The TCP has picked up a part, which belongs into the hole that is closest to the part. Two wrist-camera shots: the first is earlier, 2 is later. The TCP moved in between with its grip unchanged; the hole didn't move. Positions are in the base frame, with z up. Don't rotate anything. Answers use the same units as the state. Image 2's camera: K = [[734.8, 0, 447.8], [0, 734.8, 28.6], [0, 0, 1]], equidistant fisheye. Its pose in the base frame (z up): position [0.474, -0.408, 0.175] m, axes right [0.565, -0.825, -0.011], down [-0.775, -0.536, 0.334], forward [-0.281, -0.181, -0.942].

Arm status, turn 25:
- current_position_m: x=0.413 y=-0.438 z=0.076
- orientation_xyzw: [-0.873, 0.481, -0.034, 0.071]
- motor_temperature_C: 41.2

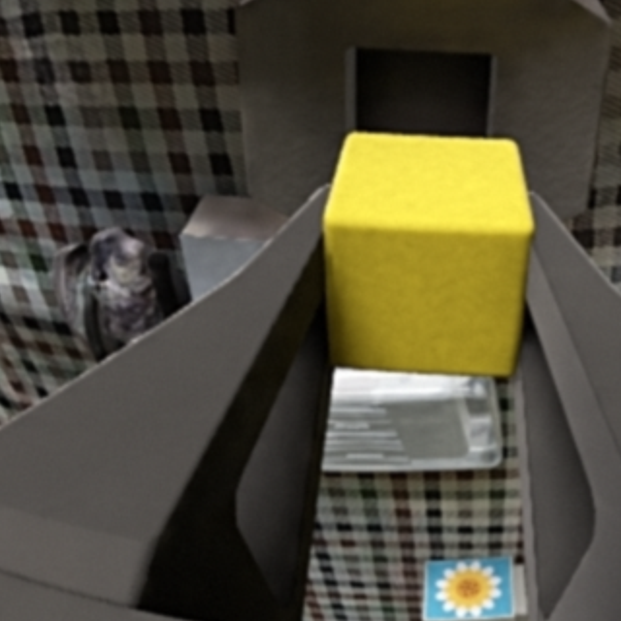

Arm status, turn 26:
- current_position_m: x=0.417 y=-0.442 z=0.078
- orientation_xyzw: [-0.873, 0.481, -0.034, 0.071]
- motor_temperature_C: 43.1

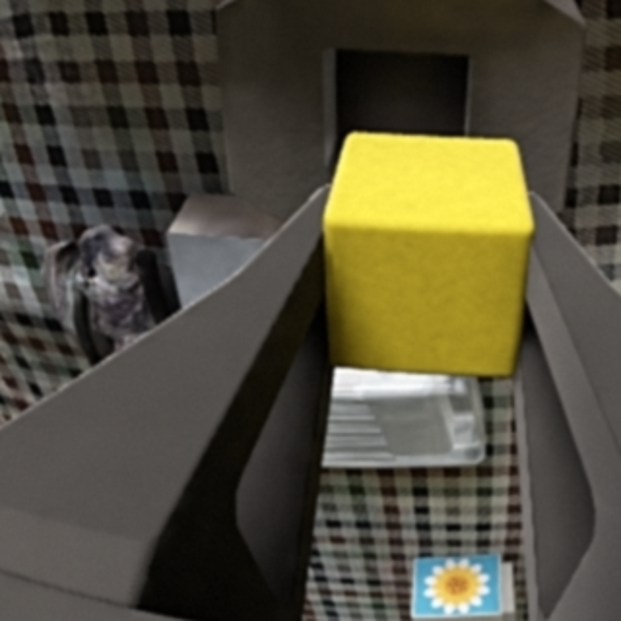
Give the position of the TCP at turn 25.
x=0.413 y=-0.438 z=0.076
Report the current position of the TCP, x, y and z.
x=0.417 y=-0.442 z=0.078
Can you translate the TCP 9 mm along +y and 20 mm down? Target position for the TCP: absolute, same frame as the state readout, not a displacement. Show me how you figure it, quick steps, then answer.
Now at x=0.417 y=-0.442 z=0.078
Move by x=0.000 y=0.009 z=-0.020
x: 0.417 + 0.000 = 0.417
y: -0.442 + 0.009 = -0.433
z: 0.078 - 0.020 = 0.058
Answer: x=0.417 y=-0.433 z=0.058
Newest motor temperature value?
43.1 C
